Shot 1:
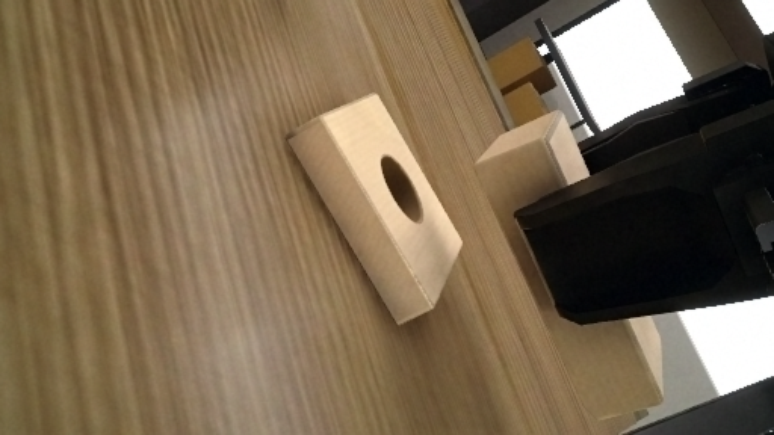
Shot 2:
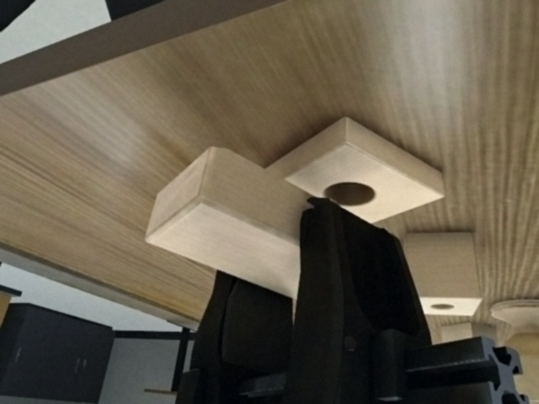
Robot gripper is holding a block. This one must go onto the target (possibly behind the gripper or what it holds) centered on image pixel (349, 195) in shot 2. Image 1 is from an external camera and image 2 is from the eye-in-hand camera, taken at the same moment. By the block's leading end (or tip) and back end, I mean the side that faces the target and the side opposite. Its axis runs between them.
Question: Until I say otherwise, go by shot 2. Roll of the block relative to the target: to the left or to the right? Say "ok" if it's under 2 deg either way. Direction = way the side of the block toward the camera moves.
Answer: ok

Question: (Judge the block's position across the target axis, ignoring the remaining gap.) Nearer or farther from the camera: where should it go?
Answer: farther

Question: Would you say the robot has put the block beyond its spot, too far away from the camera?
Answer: No

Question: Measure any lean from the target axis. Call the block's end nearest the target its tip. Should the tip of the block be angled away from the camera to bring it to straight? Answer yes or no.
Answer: no

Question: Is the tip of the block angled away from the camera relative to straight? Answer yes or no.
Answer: yes

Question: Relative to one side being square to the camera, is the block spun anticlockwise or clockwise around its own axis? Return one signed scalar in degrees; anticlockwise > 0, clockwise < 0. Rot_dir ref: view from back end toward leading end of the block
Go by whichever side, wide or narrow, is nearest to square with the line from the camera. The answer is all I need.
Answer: -34

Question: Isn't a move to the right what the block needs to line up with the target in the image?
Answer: Yes

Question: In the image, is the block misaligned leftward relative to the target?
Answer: Yes
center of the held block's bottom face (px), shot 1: (540, 273)
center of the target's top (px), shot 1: (402, 188)
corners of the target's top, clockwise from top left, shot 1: (318, 113), (376, 89), (464, 243), (435, 311)
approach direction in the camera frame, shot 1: [-0.83, 0.44, 0.35]
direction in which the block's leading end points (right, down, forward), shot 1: [-0.84, 0.35, 0.42]
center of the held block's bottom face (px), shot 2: (277, 213)
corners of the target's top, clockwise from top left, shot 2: (257, 193), (345, 141), (447, 197), (352, 231)
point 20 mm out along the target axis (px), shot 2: (348, 249)
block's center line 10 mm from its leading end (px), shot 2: (274, 245)
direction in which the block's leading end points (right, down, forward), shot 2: [0.10, -0.84, 0.54]
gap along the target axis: 19.0 mm
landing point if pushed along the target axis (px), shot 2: (283, 156)
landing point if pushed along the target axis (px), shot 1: (466, 307)
